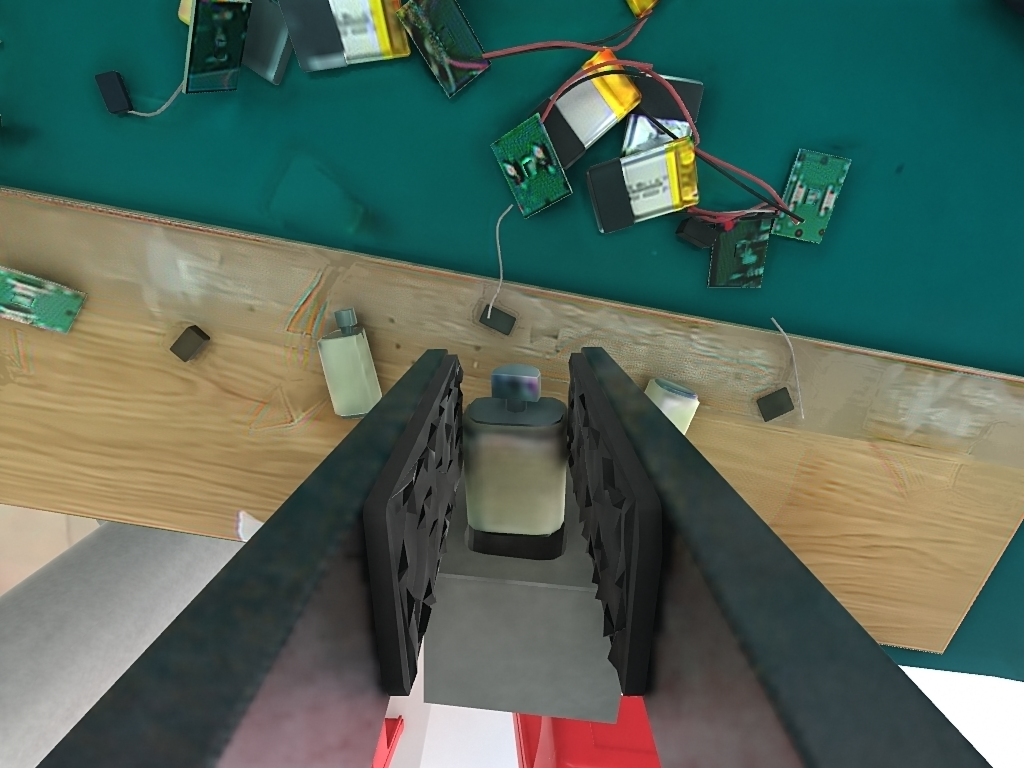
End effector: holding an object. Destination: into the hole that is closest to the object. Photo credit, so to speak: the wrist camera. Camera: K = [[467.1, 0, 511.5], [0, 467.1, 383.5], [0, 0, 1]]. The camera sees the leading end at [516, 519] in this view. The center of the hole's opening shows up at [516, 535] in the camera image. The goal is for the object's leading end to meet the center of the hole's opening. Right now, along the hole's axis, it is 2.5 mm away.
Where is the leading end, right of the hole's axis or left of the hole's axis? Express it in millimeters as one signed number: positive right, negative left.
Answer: -0.3
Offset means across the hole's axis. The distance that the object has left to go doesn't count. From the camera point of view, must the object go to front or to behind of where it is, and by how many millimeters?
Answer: To front, 2.0 mm
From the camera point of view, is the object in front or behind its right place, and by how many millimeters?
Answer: Behind, 2.0 mm
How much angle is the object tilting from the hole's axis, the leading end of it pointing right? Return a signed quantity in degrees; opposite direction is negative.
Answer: 4
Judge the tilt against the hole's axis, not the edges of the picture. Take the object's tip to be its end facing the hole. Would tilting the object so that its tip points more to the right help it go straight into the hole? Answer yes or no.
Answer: no
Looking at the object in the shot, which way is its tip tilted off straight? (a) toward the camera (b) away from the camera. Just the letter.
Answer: b
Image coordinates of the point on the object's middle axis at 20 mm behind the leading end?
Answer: [515, 437]
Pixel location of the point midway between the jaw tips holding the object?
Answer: [515, 407]
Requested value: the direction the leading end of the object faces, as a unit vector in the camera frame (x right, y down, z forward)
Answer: [0.01, 0.92, 0.40]
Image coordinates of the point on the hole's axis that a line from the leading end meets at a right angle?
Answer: [517, 525]
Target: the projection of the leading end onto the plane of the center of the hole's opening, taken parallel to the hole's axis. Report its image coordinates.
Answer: [515, 529]
